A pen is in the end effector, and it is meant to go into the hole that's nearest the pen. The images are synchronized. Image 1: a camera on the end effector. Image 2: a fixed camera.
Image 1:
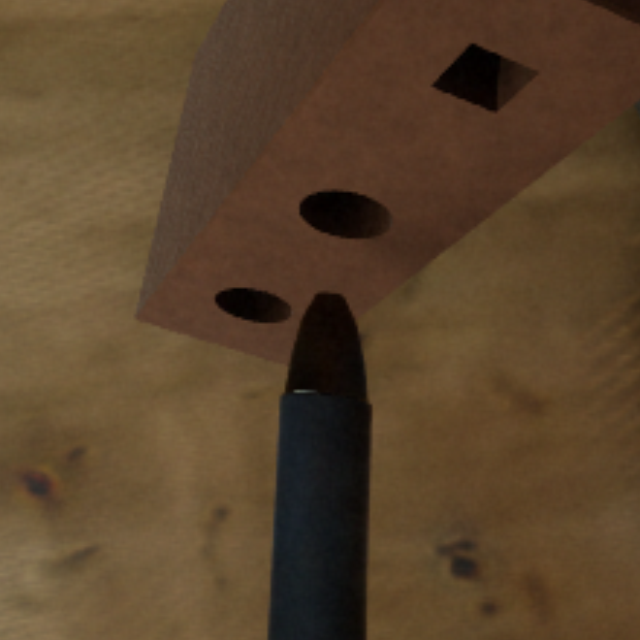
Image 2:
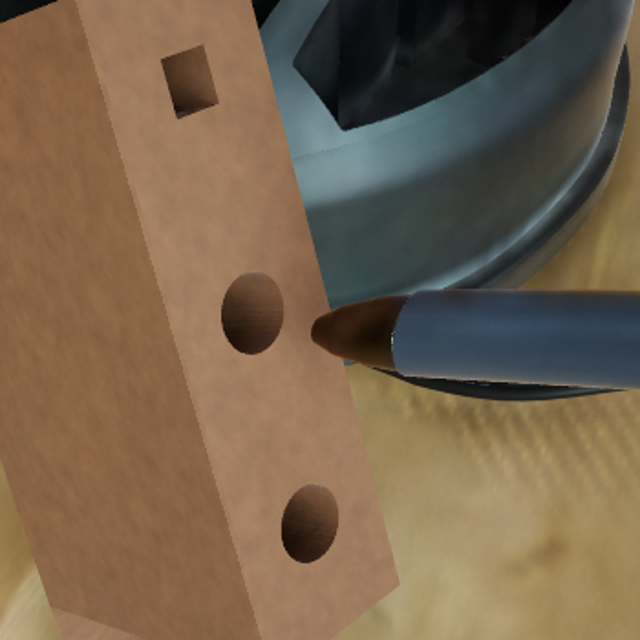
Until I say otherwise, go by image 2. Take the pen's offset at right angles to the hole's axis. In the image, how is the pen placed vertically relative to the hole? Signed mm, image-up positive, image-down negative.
-2 mm
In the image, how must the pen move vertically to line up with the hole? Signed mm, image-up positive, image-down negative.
+2 mm
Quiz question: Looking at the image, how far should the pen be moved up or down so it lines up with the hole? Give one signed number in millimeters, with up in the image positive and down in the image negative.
+2 mm
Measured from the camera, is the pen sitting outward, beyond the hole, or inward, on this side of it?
Outward
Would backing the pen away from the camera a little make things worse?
Yes
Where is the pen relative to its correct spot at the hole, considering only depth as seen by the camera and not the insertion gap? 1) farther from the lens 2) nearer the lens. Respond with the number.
1
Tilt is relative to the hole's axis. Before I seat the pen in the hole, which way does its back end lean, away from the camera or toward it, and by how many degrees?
Away from the camera, by 9.1 degrees.
